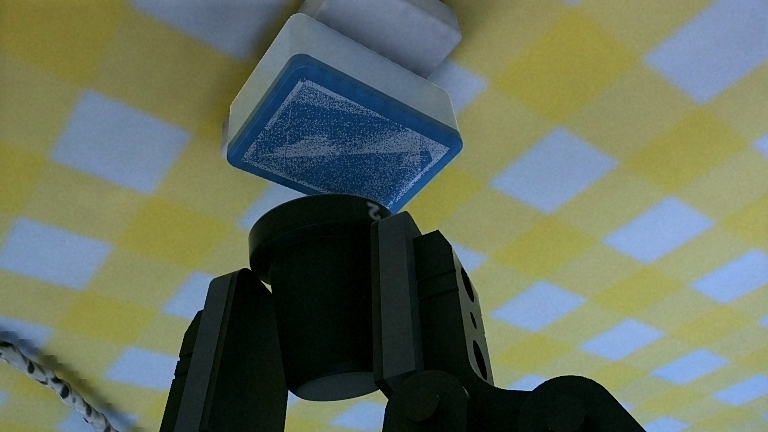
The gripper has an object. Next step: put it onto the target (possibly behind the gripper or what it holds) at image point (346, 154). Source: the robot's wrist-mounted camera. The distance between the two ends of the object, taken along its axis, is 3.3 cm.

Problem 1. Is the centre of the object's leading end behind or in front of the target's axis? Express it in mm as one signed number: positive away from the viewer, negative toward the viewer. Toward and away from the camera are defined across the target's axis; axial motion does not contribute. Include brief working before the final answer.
Leading end at (323,231), target at (346,154)
Gap along the axis ≈ 13.6 mm
Pushed straight on, it lands at (320,184)
Its miss has a component of 27.9 px away from the viewer
Scale that way ≈ 3.23 px/mm
Offset = 27.9 / 3.23 = 8.6 mm
Answer: 8.6
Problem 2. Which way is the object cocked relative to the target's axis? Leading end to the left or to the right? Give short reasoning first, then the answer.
Leading end at (323,231)
30 mm back along its center line: (340,370)
If it were straight, that would be at (331,360)
The difference has a component of 8.1 px to the right
At about 5.48 px/mm, that's 8.1 / 5.48 = 1.5 mm
Its tail end leans asin(1.5 / 30) = 3° that way, so its leading end points to the left
Answer: left
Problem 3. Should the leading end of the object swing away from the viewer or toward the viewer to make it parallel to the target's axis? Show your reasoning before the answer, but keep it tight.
If it were straight, the object would be seen about 51° from end-on
It's seen about 61° from end-on
Its tail end leans 61 - 51 = 10° away from the viewer, so its leading end points toward the viewer
Answer: away
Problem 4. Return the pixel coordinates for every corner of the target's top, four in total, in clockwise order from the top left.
(295,58), (470,144), (385,226), (220,164)
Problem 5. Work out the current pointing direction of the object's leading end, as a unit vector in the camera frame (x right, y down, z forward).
[-0.15, -0.85, 0.50]
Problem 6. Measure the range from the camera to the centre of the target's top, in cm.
14.2 cm
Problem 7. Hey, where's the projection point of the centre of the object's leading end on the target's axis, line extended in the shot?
(351,201)
